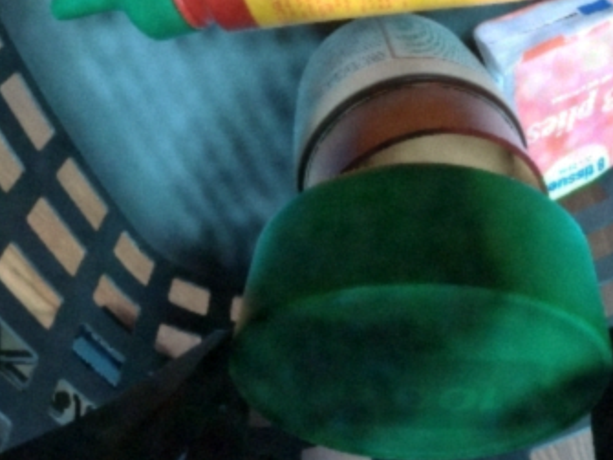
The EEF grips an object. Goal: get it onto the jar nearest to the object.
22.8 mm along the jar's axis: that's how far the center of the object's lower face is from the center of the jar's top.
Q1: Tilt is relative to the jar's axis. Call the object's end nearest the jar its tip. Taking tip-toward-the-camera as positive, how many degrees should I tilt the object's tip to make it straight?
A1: -5 degrees
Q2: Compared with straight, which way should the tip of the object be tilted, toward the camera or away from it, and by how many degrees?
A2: Away from the camera, 5°
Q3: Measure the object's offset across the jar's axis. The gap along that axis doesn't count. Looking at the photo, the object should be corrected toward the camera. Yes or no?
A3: No
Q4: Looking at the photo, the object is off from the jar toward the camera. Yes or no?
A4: Yes
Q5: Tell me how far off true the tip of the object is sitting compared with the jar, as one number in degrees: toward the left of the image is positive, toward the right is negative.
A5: -13°
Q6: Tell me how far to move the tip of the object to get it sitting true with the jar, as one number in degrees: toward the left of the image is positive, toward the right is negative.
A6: 13°
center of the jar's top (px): (434, 237)
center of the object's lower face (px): (422, 292)
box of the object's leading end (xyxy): [254, 161, 591, 373]
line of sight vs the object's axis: 53°
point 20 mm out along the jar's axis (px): (453, 296)
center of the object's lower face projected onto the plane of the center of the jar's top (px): (404, 223)
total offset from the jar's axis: 9 mm
